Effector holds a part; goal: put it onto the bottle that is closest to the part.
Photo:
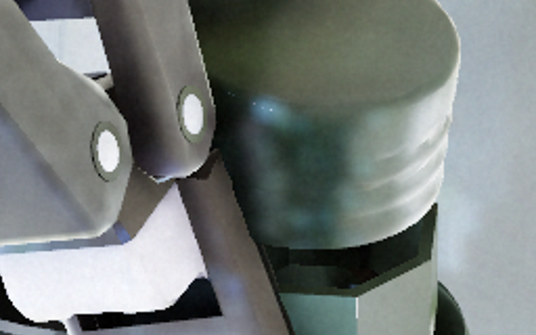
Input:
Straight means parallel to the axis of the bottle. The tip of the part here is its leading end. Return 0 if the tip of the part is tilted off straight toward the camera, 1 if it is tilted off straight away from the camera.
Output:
0

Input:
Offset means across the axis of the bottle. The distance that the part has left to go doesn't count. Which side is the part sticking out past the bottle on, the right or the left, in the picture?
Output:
left

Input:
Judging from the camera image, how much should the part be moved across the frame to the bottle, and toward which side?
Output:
2.7 mm toward the right

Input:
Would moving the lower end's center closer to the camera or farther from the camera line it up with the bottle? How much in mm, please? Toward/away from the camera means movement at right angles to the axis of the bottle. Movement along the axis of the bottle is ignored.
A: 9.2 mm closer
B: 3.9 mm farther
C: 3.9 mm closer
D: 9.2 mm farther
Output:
C

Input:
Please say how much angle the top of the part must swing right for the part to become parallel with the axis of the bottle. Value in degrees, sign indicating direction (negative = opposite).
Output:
-6

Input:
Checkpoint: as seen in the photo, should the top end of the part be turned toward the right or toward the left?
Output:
left

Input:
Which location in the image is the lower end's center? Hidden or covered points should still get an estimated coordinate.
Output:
x=294, y=164

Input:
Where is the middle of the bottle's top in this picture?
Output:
x=320, y=225

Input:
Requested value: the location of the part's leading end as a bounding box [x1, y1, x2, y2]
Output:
[146, 82, 442, 250]

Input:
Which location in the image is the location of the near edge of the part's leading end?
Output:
x=295, y=250

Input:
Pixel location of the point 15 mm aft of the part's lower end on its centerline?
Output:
x=309, y=43

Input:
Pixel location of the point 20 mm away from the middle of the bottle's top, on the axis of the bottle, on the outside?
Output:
x=319, y=67

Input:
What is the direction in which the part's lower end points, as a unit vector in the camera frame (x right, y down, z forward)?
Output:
[-0.11, 0.83, 0.55]

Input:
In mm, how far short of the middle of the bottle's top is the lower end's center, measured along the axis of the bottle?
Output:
5.1 mm

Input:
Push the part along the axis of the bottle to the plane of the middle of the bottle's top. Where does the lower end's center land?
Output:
x=294, y=203

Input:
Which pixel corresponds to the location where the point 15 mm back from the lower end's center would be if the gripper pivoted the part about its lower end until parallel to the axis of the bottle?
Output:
x=292, y=45
